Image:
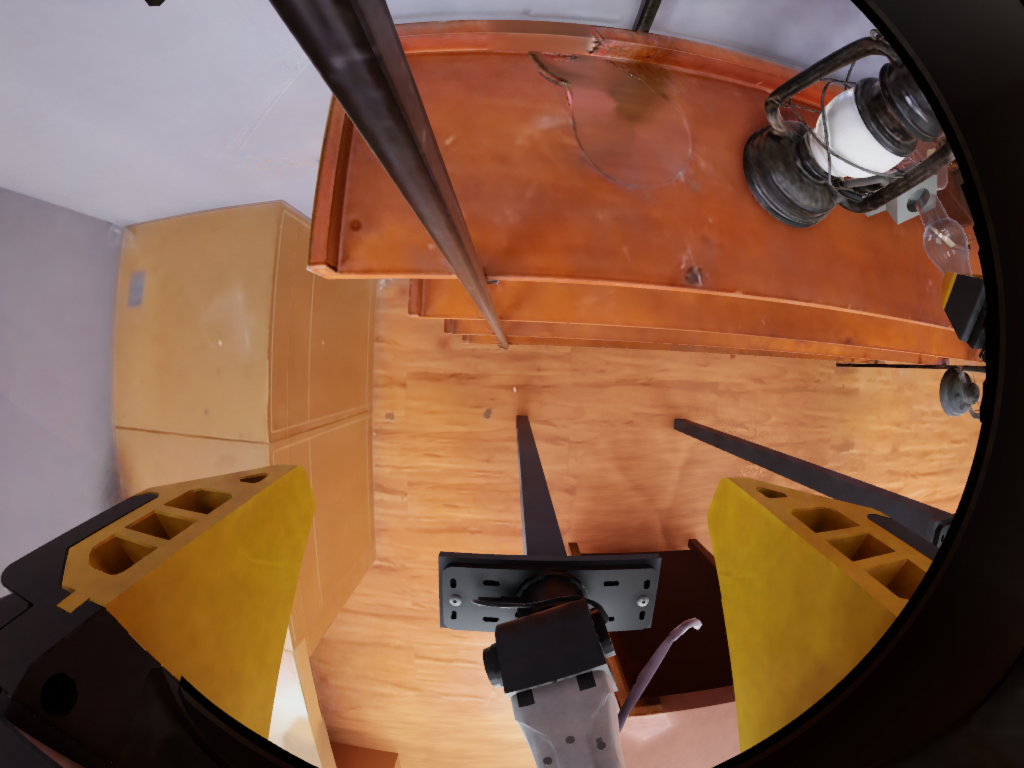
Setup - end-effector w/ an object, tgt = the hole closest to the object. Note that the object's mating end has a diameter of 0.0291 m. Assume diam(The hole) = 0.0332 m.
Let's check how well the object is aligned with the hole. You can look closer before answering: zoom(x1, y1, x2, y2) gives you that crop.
zoom(850, 170, 1000, 320)
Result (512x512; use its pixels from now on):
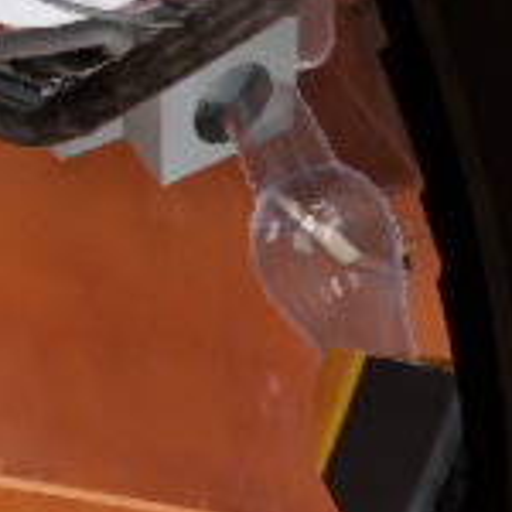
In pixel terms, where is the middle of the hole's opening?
[233, 104]
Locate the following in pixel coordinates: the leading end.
[260, 104]
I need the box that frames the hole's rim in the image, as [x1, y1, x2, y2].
[193, 62, 272, 143]
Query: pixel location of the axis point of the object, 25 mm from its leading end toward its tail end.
[294, 175]
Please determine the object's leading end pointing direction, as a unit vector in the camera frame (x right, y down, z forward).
[-0.06, -0.96, 0.28]
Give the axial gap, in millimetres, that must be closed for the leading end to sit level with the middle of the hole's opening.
7.4 mm
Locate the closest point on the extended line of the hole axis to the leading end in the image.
[246, 120]
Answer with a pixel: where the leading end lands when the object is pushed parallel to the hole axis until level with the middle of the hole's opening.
[247, 88]
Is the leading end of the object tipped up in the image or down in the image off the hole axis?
Up
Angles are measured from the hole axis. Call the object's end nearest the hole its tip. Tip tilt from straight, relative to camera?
6° toward the camera.
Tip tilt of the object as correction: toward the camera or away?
As correction, the tip should be tilted 6° away from the camera.
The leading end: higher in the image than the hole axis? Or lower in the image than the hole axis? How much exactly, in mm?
7.0 mm higher
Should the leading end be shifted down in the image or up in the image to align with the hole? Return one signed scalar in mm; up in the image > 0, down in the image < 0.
-7.0
